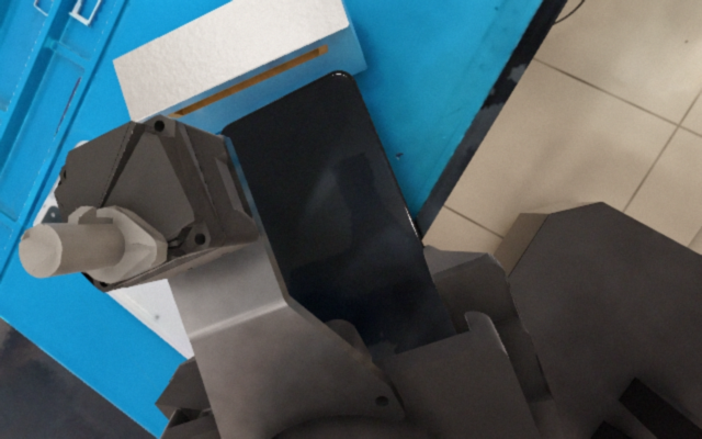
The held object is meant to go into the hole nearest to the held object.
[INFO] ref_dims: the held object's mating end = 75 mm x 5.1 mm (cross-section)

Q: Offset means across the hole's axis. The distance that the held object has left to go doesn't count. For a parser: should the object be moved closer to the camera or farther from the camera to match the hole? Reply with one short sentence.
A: It should be moved closer to the camera.
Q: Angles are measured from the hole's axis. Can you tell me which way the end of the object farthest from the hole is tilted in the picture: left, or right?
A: Right
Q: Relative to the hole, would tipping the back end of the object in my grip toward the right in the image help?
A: No
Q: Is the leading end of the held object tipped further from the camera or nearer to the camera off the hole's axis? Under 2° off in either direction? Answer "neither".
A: Nearer
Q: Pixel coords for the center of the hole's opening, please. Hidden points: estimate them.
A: (246, 84)
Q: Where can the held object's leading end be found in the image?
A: (279, 98)
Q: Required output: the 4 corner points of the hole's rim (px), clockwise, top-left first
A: (174, 112), (318, 47), (323, 53), (183, 115)
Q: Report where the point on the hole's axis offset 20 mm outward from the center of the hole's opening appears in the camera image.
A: (259, 124)
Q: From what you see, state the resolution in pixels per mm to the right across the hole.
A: 2.2
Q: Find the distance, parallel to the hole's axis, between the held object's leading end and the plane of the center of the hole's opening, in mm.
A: 9 mm
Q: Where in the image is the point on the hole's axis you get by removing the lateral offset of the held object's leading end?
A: (251, 101)
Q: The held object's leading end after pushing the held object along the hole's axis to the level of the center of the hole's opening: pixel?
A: (274, 81)
